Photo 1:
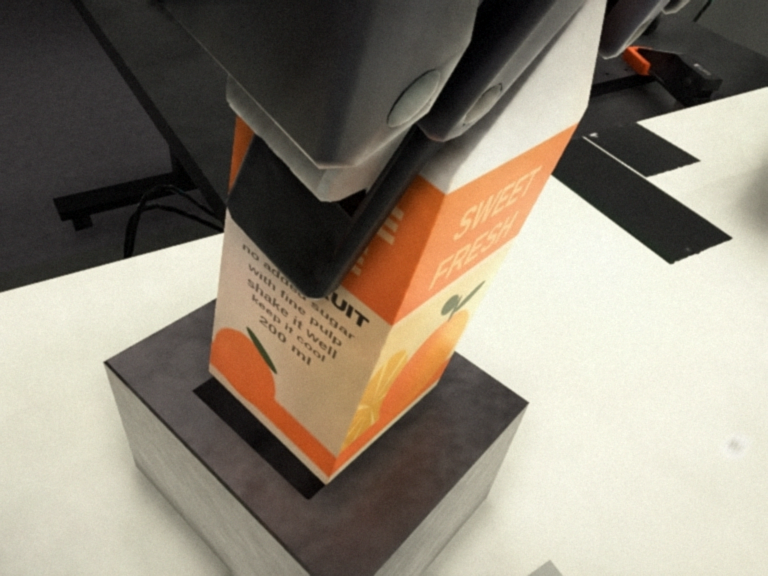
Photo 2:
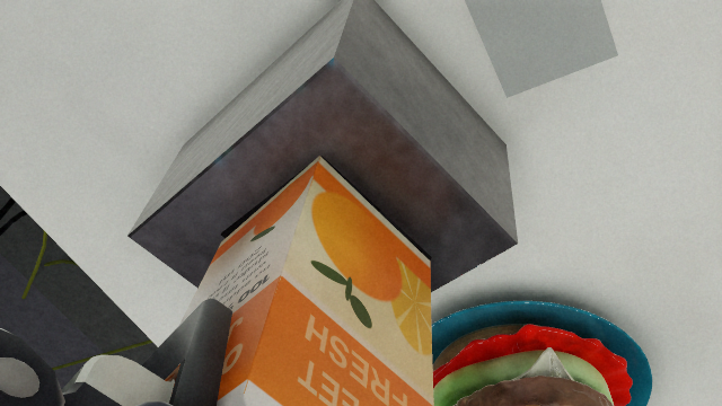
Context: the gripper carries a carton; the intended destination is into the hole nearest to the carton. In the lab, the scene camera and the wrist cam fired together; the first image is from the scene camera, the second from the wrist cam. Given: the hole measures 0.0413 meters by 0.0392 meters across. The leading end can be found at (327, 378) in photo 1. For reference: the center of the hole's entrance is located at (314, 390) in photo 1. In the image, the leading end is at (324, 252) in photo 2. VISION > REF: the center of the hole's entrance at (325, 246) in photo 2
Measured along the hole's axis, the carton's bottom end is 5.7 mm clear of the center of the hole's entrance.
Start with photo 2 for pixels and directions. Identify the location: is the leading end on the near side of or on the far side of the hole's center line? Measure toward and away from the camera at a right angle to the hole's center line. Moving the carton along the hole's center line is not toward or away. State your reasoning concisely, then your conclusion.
Photo 2: leading end at (324, 252), hole at (325, 246)
Photo 1: leading end at (327, 378), hole at (314, 390)
Let g be the gap along the axis, d the offset away from photo 2's camera, and s the offset to the right in photo 2
s ≈ 0.2 mm
In photo 2 it looks 1.5 mm out along the axis: 0.67 g + 0.74 d = 1.5
In photo 1 it looks 3.0 mm across the axis (right is positive): -0.99 d - 0.16 s = 3.0
Solving: g = 5.6 mm, d = -3.1 mm
=> near side

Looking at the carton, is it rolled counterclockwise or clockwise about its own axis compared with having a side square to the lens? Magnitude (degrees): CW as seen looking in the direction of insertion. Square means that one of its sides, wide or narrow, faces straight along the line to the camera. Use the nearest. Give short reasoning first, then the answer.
Across its leading end, its midline runs from (267, 201) to (377, 299)
Square to the camera, that would run from (248, 233) to (399, 270)
So it's rolled about 33° clockwise
=> 33° clockwise

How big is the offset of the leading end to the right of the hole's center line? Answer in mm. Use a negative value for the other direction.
0.2

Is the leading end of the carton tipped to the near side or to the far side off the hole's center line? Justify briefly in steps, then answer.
Leading end at (324, 252)
30 mm back along its center line: (305, 329)
If it were straight, that would be at (302, 343)
The difference has a component of 13.2 px to the near side
At about 3.06 px/mm, that's 13.2 / 3.06 = 4.3 mm
Its back end leans asin(4.3 / 30) = 8° that way, so its leading end points to the far side
=> far side

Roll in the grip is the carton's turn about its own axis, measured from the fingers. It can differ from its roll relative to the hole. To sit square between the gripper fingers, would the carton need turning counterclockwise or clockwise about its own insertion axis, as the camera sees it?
Counterclockwise

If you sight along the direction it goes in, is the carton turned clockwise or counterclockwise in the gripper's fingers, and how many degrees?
Clockwise, 3 degrees
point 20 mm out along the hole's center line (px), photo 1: (317, 333)
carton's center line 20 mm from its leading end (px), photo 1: (345, 321)
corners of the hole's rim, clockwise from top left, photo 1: (191, 390), (319, 307), (430, 389), (307, 501)
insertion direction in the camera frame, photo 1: [-0.11, 0.73, 0.67]
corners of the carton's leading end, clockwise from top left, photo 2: (219, 242), (320, 155), (431, 261), (328, 334)
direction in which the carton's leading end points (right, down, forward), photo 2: [0.09, -0.48, 0.87]
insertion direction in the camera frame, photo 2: [0.11, -0.60, 0.79]
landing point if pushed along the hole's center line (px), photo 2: (328, 237)
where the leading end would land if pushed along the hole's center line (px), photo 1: (326, 393)
